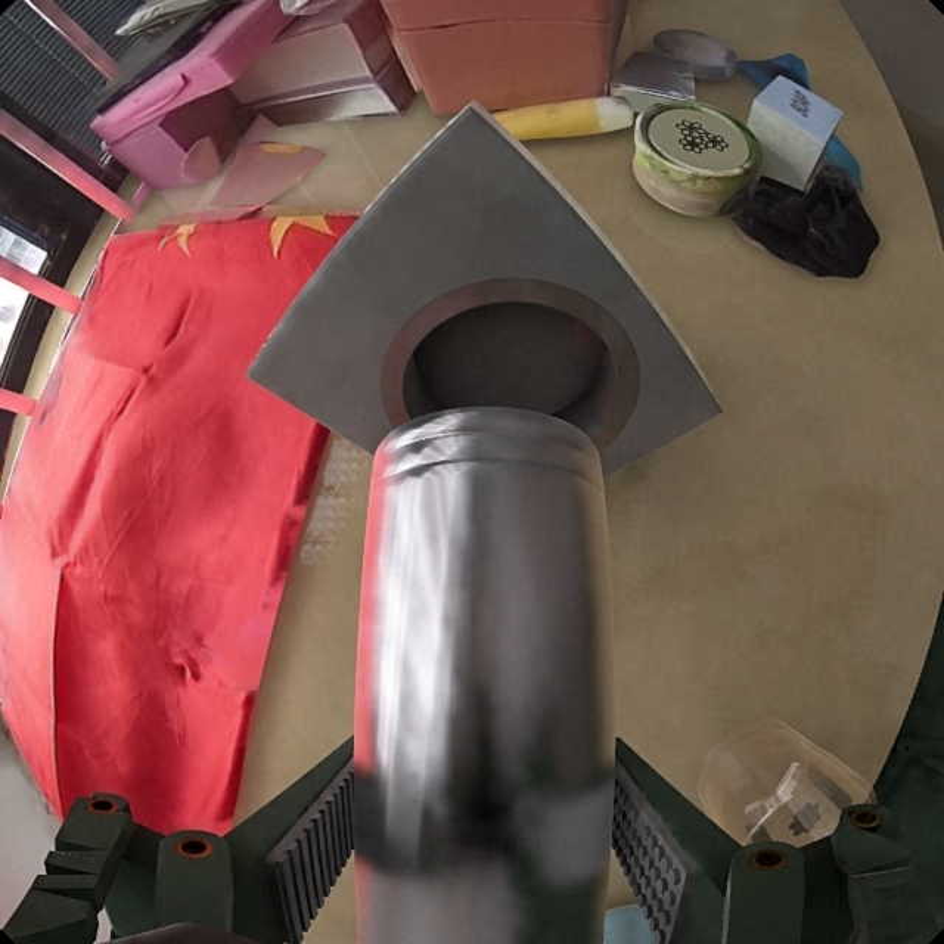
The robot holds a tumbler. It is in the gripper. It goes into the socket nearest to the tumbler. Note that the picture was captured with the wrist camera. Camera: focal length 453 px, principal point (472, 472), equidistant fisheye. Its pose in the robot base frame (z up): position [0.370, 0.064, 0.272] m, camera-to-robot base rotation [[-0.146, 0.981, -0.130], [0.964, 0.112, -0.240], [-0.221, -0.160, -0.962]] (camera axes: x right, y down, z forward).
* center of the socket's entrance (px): (511, 398)
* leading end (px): (487, 460)
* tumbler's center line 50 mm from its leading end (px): (485, 641)
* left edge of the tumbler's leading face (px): (381, 462)
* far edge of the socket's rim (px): (511, 469)
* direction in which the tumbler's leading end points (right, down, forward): [0.02, -0.92, 0.40]
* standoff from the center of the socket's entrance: 20 mm
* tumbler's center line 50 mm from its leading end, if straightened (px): (485, 629)

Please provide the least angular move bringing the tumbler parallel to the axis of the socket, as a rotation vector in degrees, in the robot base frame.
[2, -17, 3]

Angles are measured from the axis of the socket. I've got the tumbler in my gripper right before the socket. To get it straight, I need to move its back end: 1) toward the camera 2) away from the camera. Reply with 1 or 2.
1

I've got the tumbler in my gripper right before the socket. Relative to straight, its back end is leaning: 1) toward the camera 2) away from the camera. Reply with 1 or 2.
2

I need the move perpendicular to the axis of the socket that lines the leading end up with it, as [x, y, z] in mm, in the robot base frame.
[-4.2, 7.7, 3.6]

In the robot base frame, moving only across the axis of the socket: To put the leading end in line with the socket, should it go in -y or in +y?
+y

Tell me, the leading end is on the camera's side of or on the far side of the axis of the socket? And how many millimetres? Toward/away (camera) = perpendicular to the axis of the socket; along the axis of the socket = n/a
far side, 6 mm

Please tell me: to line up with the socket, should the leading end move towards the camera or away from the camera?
towards
